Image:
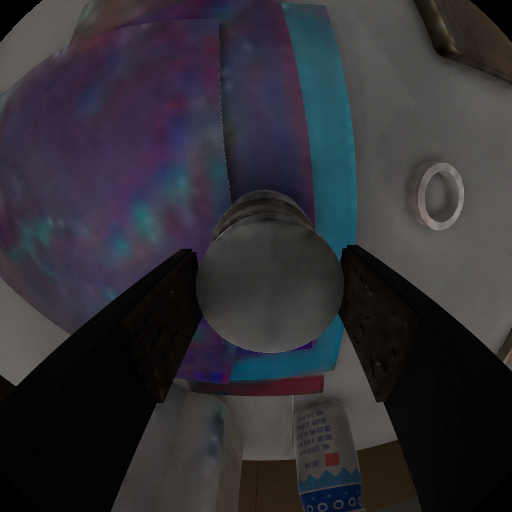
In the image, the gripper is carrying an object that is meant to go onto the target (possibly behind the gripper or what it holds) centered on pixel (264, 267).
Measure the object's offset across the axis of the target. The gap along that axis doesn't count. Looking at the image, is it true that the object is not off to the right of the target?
No

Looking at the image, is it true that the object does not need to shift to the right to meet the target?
Yes

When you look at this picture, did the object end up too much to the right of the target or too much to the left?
right

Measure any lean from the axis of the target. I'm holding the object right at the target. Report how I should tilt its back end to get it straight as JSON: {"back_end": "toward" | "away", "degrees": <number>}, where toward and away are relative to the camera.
{"back_end": "away", "degrees": 4}

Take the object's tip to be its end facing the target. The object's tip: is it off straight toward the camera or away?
Away, by 4°.

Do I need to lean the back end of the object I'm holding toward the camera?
No.

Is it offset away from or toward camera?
Away

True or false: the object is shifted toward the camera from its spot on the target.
False

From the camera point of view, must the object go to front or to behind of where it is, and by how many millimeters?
To front, 2.2 mm
